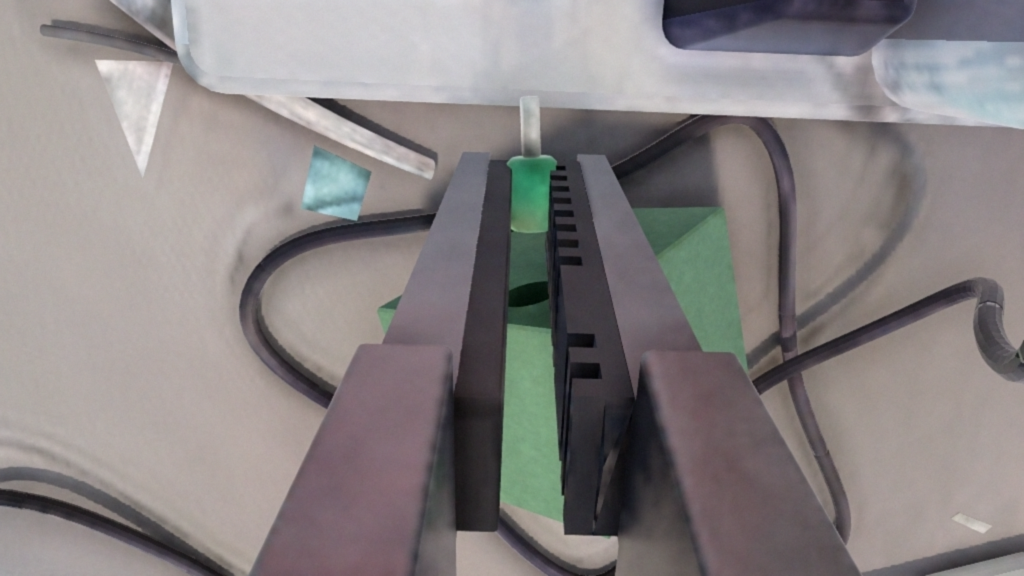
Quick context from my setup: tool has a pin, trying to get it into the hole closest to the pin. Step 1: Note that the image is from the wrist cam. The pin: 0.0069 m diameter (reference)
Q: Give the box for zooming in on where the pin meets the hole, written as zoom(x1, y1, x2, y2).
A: zoom(380, 0, 770, 390)
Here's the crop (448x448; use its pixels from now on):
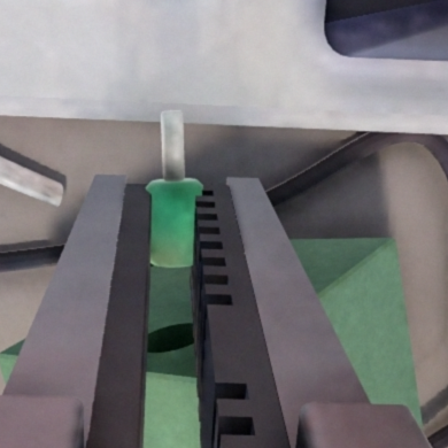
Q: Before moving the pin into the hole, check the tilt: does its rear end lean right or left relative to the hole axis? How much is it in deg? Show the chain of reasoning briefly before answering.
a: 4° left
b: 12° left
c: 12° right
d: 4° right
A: Leading end at (176, 261)
10 mm back along its center line: (173, 172)
If it were straight, that would be at (155, 176)
The difference has a component of 18.2 px right
At about 9.12 px/mm, that's 18.2 / 9.12 = 2.0 mm
Its rear end leans asin(2.0 / 10) = 12° that way, so its leading end points left
Answer: c
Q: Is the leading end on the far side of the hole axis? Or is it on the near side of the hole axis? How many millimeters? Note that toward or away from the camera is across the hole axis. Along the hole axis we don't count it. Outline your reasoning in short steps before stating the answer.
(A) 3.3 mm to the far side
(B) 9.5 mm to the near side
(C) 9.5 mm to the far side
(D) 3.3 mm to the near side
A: Leading end at (176, 261), hole at (172, 337)
Gap along the axis ≈ 10.0 mm
Pushed straight in, it lands at (195, 341)
Its miss has a component of 9.8 px to the near side
Scale that way ≈ 2.98 px/mm
Offset = 9.8 / 2.98 = 3.3 mm
Answer: D
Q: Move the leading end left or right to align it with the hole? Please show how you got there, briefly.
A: Leading end at (176, 261), hole at (172, 337)
Gap along the axis ≈ 10.0 mm
Pushed straight in, it lands at (195, 341)
Its miss has a component of 21.8 px right
Scale that way ≈ 8.37 px/mm
Offset = 21.8 / 8.37 = 2.6 mm
Answer: Left
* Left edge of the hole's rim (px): (137, 346)
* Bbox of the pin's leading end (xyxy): [145, 255, 207, 268]
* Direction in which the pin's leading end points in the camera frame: [0.04, 0.96, 0.29]
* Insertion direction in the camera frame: [0.24, 0.91, 0.34]
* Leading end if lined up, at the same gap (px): (152, 260)
